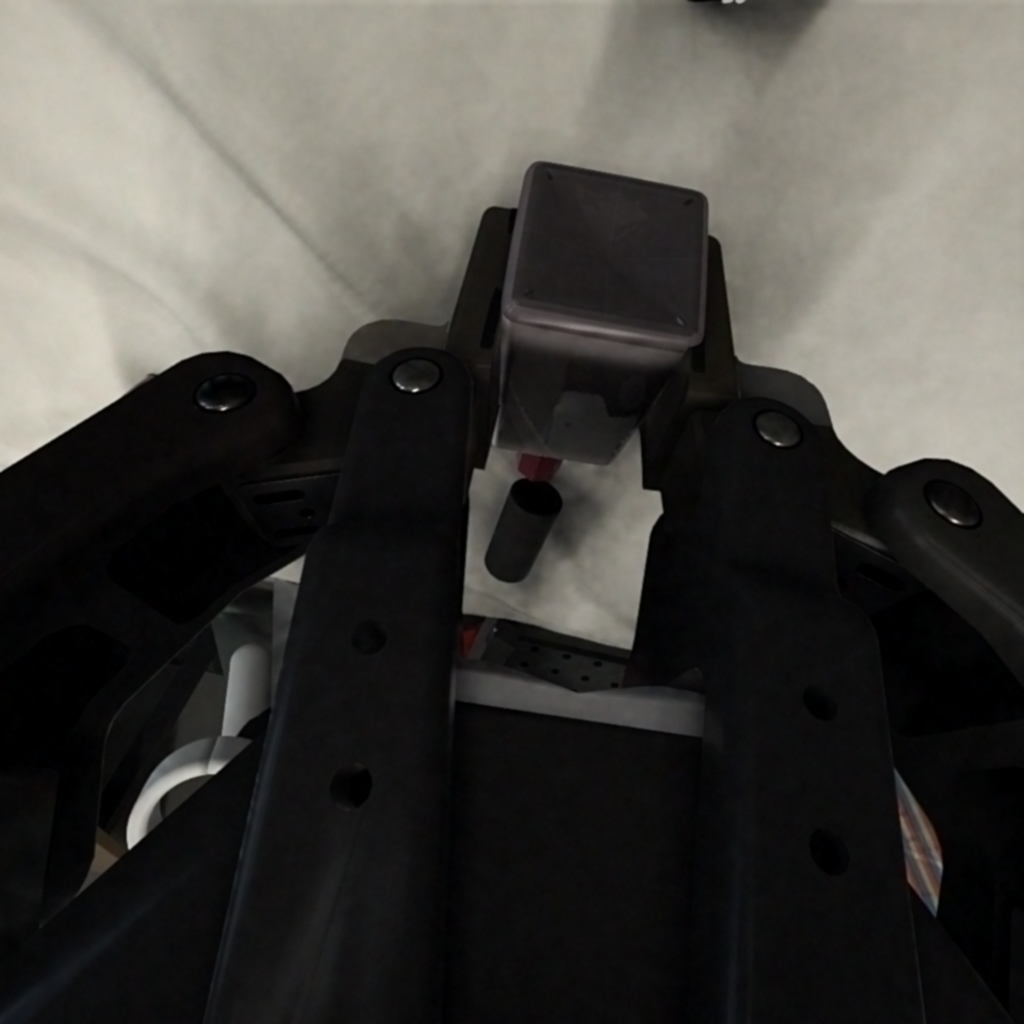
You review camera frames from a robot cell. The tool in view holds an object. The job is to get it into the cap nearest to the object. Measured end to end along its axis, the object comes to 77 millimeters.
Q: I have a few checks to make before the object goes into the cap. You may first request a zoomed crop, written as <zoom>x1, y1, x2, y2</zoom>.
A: <zoom>400, 270, 660, 530</zoom>
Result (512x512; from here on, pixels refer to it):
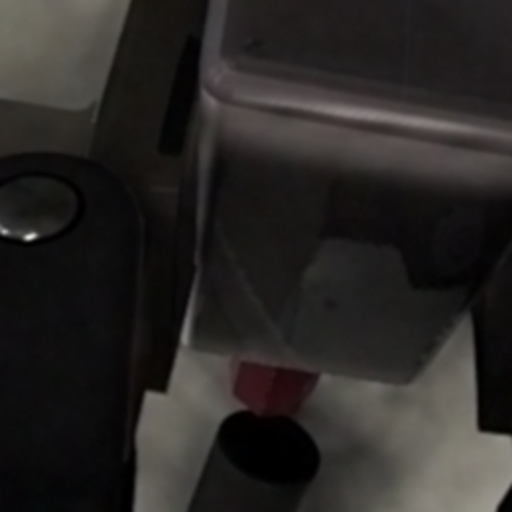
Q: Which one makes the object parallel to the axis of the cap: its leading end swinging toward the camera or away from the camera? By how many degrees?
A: toward, 29 deg
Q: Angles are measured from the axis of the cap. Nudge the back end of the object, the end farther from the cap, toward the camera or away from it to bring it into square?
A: Away from it
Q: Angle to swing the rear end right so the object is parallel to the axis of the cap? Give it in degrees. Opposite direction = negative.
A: 1
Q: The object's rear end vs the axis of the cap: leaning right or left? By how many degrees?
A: left, 1 deg
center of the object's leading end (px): [271, 377]
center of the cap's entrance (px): [269, 445]
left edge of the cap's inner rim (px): [227, 427]
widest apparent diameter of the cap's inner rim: 92 px
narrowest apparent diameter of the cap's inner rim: 60 px
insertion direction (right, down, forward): [-0.27, 0.67, 0.69]
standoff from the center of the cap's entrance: 0.0130 m
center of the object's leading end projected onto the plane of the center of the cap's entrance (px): [245, 439]
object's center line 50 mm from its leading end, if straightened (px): [413, 37]
